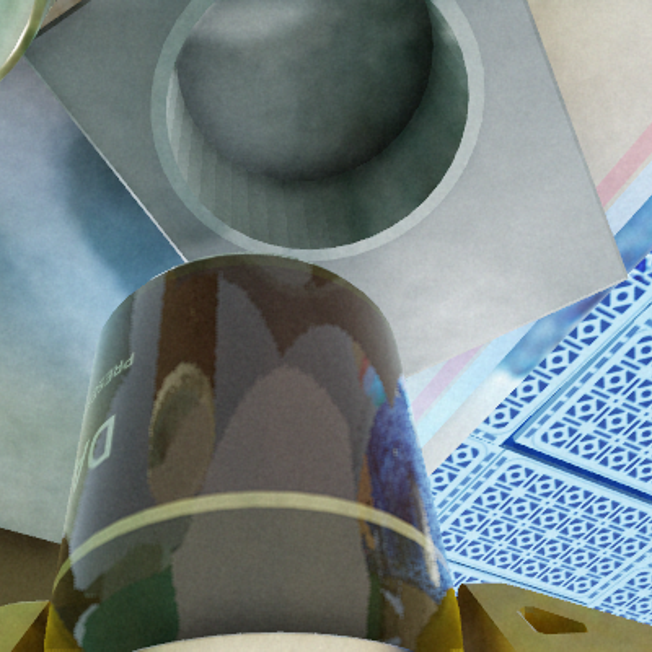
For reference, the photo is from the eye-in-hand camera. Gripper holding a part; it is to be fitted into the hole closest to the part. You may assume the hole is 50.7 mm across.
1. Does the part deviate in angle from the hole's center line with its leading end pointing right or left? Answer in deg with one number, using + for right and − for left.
0

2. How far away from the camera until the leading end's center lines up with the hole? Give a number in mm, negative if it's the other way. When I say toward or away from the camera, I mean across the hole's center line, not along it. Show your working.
Leading end at (246, 357), hole at (317, 120)
Gap along the axis ≈ 26.9 mm
Pushed straight in, it lands at (244, 267)
Its miss has a component of 137.6 px away from the camera
Scale that way ≈ 4.96 px/mm
Offset = 137.6 / 4.96 = 27.7 mm
So: -27.7

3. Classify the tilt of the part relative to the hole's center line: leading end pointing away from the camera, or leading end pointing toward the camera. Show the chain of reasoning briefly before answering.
If it were straight, the part would be seen about 40° from end-on
It's seen about 45° from end-on
Its back end leans 45 - 40 = 5° away from the camera, so its leading end points toward the camera
So: Toward

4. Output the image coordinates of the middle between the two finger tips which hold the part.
(255, 624)

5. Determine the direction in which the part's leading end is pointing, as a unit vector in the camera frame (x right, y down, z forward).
[-0.04, -0.68, 0.73]

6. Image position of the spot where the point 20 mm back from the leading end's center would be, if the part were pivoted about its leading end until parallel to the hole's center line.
(249, 447)
